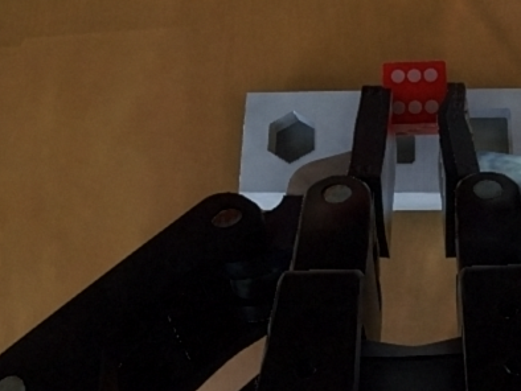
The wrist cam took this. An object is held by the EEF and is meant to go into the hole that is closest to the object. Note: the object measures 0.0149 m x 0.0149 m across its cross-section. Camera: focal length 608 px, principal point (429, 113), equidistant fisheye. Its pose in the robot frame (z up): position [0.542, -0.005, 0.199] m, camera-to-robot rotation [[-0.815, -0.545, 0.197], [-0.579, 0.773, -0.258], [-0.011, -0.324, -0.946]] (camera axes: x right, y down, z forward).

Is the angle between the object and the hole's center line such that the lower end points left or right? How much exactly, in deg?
right, 1.3 degrees
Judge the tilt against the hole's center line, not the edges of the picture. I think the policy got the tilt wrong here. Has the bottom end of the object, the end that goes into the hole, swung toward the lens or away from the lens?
away
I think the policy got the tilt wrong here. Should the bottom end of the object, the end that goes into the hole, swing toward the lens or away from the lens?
toward
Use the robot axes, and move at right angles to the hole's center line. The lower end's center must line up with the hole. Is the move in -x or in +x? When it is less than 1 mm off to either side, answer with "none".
+x
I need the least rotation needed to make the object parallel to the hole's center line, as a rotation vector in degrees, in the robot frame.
[5, 3, 0]
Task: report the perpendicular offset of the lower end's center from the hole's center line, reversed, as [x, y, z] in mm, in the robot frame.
[8.4, 5.3, 0.0]
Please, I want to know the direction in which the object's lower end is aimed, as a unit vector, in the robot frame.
[0.05, -0.08, -1.00]
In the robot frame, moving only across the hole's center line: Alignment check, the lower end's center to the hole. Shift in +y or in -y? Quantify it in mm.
+y, 5.3 mm
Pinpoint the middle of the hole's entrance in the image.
(386, 136)
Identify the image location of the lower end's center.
(417, 107)
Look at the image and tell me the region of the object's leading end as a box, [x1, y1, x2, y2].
[387, 77, 447, 136]
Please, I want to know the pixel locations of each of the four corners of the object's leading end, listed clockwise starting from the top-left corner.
(387, 79), (445, 77), (447, 134), (388, 136)
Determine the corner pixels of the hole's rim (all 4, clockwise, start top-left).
(359, 109), (414, 109), (414, 163), (357, 163)
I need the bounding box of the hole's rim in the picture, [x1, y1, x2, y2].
[357, 109, 414, 163]
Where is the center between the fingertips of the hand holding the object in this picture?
(416, 118)
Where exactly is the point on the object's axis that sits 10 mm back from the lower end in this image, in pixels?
(415, 96)
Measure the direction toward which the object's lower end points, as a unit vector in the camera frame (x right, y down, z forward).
[0.02, 0.23, 0.97]
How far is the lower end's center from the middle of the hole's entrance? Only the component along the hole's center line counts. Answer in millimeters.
27.2 mm
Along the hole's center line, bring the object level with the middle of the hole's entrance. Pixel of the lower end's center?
(419, 137)
